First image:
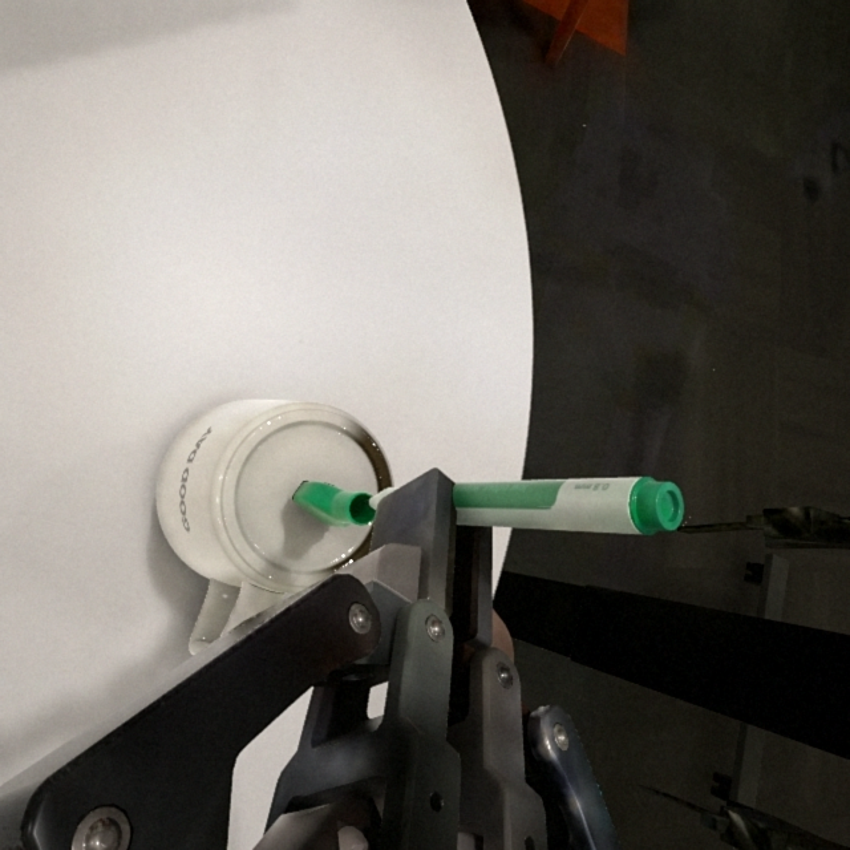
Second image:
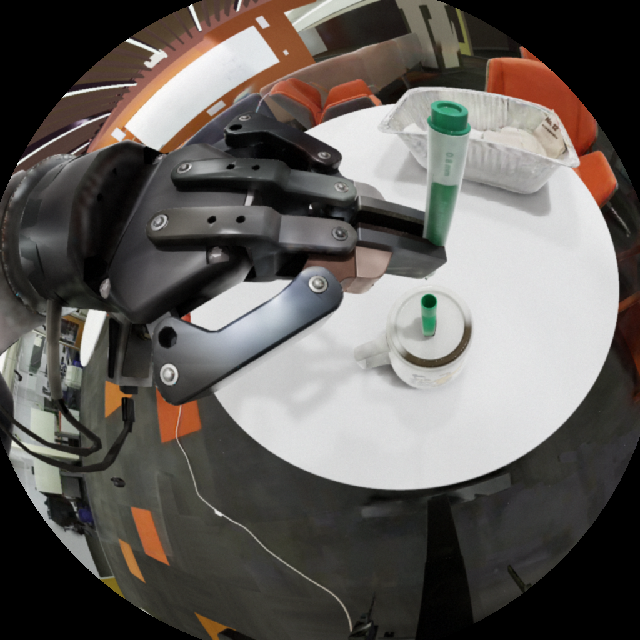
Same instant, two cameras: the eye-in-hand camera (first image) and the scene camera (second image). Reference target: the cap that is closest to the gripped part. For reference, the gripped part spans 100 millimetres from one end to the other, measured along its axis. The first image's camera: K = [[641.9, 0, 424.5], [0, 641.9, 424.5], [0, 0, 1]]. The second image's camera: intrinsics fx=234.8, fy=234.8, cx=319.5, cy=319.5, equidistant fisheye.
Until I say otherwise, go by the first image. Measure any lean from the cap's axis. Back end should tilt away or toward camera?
toward

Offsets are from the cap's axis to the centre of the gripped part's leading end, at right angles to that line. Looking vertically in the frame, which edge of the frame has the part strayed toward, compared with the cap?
The top edge

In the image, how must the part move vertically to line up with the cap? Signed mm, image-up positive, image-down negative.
-2.0 mm

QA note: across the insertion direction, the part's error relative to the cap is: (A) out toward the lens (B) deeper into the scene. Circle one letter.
A

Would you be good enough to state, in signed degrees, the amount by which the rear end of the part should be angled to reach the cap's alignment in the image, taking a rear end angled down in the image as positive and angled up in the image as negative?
+3°

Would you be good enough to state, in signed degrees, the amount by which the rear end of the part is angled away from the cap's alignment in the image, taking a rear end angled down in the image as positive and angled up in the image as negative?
-3°
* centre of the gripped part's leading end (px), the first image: (364, 502)
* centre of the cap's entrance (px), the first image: (362, 508)
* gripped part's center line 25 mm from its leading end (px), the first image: (414, 502)
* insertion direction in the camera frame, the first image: [-0.48, 0.07, 0.87]
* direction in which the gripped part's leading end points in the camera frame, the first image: [-0.61, 0.09, 0.79]
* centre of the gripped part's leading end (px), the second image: (426, 279)
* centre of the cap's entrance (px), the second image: (429, 301)
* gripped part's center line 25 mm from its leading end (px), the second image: (430, 259)
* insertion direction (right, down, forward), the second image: [0.41, 0.33, 0.85]
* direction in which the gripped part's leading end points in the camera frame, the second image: [0.32, 0.23, 0.92]
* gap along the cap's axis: 15.3 mm
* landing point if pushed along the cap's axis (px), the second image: (426, 291)
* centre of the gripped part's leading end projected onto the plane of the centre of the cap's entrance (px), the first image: (345, 500)

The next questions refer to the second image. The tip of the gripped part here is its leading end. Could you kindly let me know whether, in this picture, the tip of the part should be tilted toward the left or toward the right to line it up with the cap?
The tip should be tilted toward the right.
